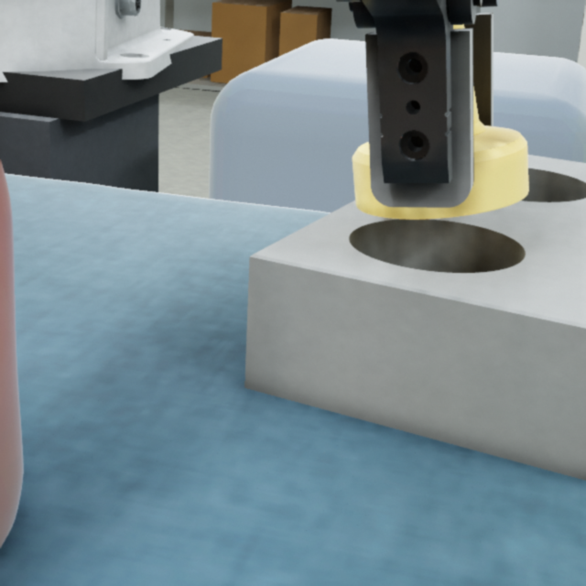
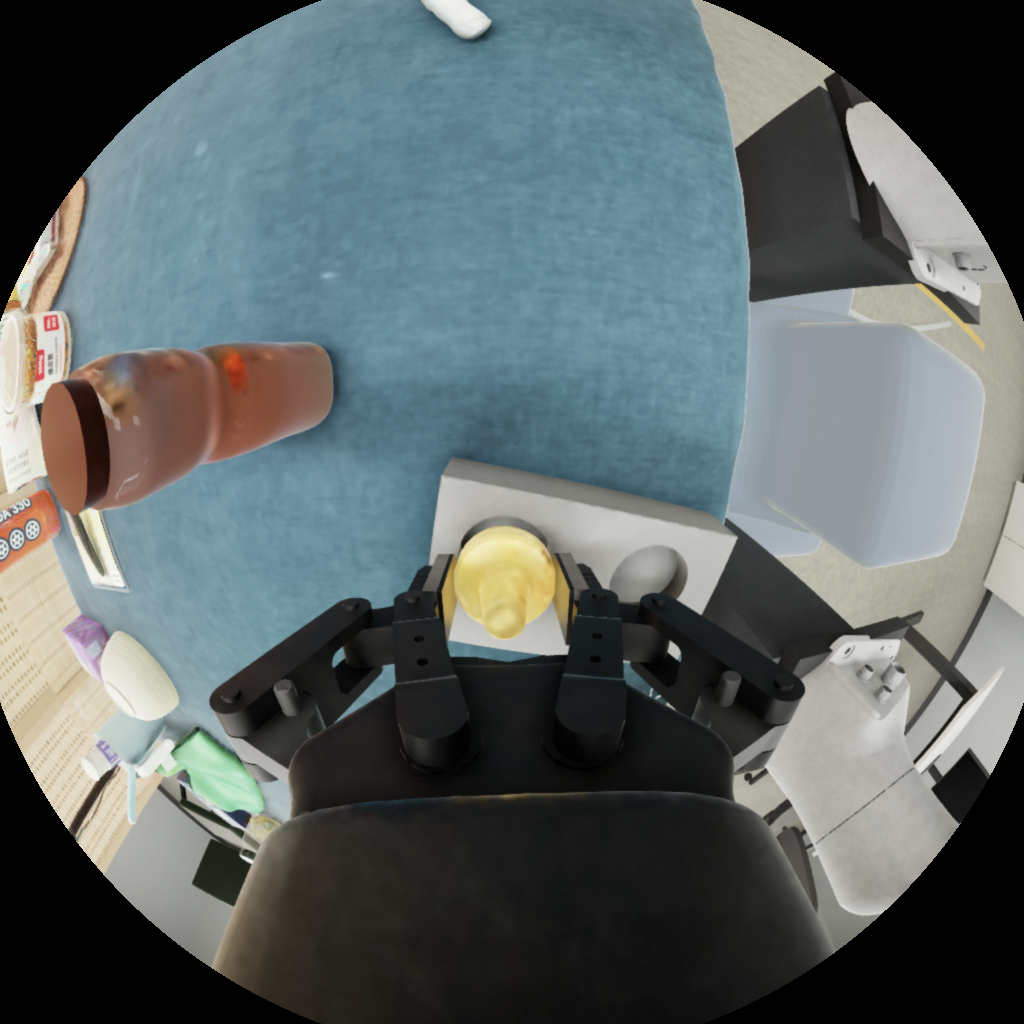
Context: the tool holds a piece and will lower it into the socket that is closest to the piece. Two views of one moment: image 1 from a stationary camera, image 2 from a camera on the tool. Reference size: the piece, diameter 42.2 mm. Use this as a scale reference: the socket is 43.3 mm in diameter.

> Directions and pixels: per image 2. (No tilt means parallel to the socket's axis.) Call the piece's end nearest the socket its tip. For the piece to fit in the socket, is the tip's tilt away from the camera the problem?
Yes
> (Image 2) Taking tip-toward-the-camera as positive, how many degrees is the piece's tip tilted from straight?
-11 degrees
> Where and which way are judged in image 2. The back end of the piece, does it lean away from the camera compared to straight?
No
